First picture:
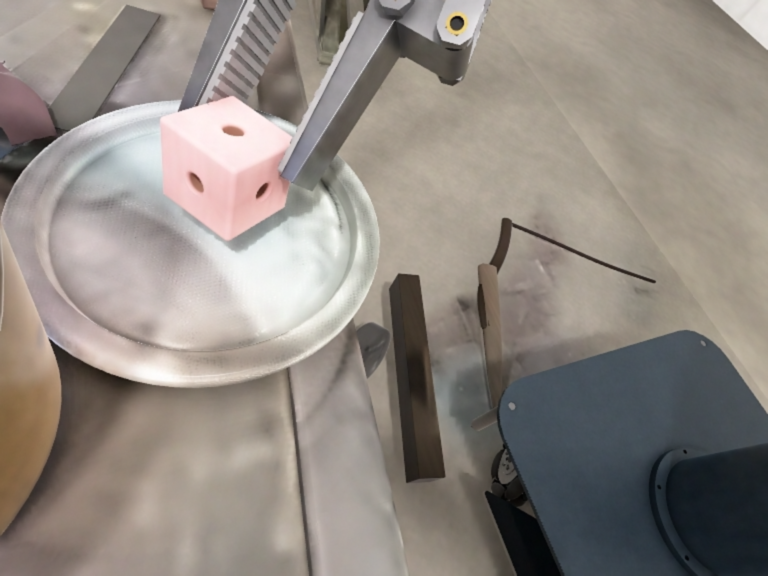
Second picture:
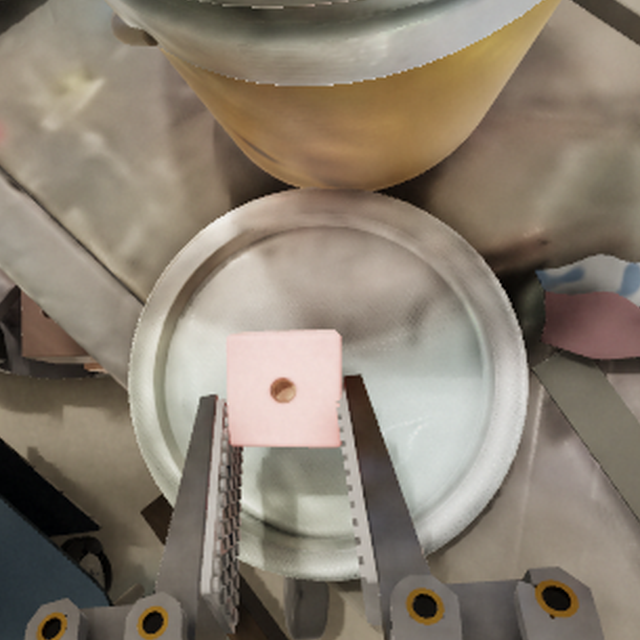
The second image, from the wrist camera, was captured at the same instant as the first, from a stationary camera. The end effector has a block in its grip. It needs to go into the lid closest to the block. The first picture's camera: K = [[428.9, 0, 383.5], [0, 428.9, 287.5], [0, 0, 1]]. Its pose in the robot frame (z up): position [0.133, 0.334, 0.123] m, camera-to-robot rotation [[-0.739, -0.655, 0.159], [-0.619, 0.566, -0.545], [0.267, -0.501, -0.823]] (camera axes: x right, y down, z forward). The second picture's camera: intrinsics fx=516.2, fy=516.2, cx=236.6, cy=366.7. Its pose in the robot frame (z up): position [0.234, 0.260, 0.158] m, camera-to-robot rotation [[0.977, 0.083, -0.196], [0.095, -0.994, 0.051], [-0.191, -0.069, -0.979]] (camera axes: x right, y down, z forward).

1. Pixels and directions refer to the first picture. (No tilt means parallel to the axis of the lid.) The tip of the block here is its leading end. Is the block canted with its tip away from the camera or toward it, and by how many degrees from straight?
Tip toward the camera, 8°
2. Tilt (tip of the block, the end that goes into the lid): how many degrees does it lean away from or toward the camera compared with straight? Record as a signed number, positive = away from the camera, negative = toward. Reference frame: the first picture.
-8°
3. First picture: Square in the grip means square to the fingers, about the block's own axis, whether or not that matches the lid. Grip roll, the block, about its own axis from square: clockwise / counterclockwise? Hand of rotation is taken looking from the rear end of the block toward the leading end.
clockwise
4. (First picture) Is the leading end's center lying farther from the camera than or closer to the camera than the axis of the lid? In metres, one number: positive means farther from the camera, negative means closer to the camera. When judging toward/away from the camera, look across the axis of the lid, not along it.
-0.0049
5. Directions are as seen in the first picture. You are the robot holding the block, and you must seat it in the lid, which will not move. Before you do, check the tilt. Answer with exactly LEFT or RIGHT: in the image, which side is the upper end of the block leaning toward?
RIGHT
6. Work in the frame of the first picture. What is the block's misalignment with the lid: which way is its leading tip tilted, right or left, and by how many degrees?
Left, 6 degrees
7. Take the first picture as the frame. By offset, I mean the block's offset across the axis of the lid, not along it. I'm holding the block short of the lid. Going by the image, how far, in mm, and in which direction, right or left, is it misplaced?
4.8 mm, right
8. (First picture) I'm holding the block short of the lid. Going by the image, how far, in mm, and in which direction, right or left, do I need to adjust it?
4.8 mm, left
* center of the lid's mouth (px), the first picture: (213, 213)
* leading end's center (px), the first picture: (226, 201)
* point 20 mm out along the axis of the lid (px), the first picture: (210, 176)
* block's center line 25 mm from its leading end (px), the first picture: (232, 141)
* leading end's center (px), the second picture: (289, 377)
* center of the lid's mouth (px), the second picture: (313, 378)
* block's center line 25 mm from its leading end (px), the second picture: (284, 389)
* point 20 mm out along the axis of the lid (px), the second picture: (310, 375)
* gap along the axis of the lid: 0.0126 m
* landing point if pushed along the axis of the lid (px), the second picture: (293, 379)
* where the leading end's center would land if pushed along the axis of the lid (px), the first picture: (228, 223)
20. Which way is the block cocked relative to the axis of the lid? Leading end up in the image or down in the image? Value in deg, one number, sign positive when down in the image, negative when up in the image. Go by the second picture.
-10
